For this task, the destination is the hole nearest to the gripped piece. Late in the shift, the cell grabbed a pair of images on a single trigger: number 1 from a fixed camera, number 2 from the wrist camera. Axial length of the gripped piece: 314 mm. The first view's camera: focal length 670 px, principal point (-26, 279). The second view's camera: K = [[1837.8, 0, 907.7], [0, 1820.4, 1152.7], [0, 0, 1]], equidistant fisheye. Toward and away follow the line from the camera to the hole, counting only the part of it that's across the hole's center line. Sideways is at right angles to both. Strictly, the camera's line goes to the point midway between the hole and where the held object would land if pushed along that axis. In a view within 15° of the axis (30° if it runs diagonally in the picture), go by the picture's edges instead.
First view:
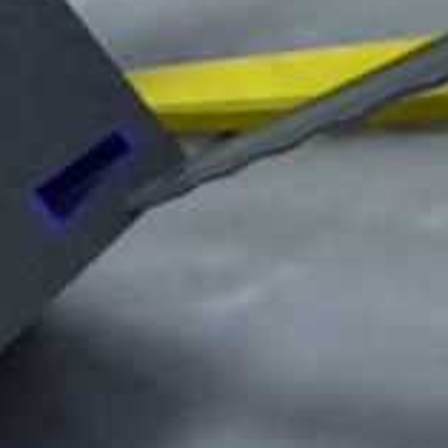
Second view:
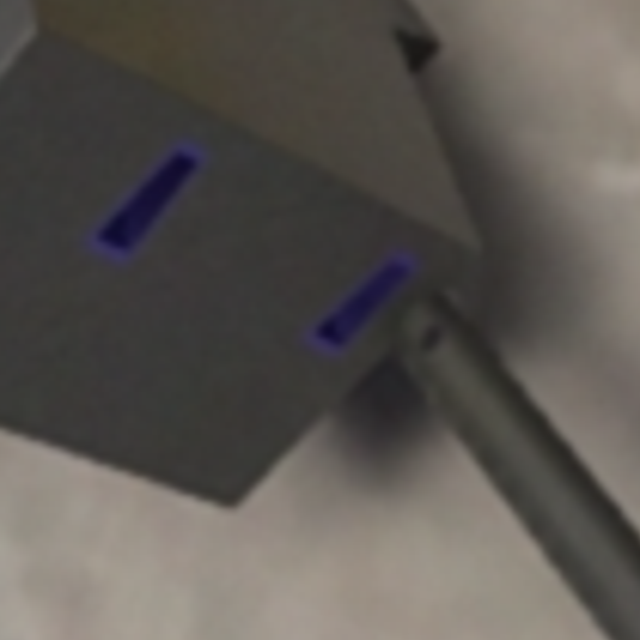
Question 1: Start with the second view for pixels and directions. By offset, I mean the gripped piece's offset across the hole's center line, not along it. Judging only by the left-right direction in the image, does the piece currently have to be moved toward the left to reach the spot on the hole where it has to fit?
Yes
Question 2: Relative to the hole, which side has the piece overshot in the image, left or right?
Right
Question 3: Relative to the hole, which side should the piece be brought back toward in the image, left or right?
Left
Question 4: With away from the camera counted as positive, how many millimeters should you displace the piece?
-3 mm
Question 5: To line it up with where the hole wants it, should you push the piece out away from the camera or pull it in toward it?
Pull in
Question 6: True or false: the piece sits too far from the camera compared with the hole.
True
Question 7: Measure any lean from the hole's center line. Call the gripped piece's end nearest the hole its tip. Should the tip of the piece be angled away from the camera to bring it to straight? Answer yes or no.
no
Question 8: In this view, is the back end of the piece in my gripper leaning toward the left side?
No
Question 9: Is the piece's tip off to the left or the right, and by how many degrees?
The left, 11°
